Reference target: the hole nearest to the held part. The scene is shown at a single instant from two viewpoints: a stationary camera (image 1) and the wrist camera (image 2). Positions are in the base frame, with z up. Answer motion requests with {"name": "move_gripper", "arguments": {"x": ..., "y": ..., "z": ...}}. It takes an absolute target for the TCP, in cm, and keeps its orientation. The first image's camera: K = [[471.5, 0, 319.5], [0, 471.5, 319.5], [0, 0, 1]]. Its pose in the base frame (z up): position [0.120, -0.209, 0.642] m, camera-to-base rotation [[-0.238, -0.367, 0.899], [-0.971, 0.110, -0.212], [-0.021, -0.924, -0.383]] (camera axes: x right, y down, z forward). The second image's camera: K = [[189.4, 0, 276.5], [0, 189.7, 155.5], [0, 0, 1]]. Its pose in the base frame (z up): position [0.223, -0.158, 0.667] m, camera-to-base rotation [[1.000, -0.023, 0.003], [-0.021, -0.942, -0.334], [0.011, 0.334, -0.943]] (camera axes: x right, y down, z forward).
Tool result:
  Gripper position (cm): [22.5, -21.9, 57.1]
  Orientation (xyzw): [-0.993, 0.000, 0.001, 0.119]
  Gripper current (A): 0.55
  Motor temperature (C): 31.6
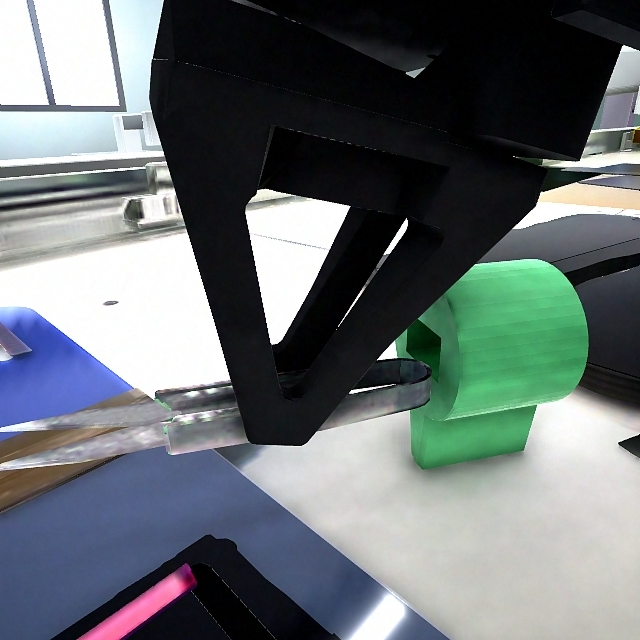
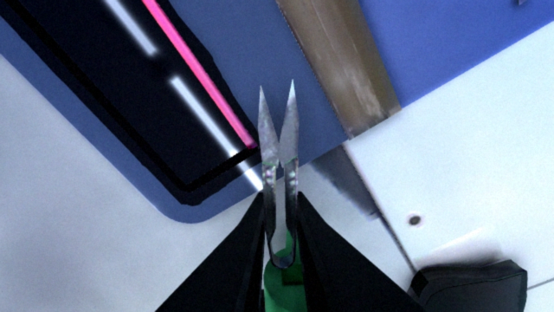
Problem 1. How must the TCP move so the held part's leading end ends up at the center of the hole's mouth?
{"name": "move_gripper", "arguments": {"x": 23.5, "y": -22.1, "z": 57.6}}
